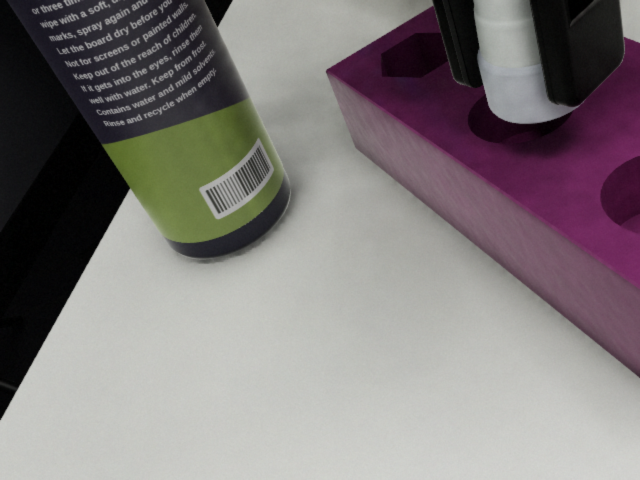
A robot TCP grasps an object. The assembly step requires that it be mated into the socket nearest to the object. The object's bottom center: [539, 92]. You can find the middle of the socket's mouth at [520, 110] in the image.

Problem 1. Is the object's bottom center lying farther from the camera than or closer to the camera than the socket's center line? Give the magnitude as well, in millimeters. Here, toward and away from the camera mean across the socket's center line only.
closer, 14.4 mm
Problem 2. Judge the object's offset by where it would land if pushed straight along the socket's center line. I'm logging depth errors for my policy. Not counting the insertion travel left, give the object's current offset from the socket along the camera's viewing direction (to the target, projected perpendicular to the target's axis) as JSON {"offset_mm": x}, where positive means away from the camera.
{"offset_mm": -14.4}
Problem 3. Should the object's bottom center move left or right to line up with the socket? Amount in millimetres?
left, 5.6 mm
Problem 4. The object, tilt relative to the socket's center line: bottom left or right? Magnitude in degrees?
right, 1°
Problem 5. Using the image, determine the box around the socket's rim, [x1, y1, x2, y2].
[468, 78, 575, 143]
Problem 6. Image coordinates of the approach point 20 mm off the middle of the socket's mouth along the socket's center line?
[507, 47]
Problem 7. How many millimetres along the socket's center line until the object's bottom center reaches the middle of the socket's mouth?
13.9 mm
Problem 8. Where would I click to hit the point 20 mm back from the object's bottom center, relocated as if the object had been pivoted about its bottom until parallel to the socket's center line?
[526, 21]
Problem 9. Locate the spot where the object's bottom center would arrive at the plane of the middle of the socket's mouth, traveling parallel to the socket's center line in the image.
[547, 137]
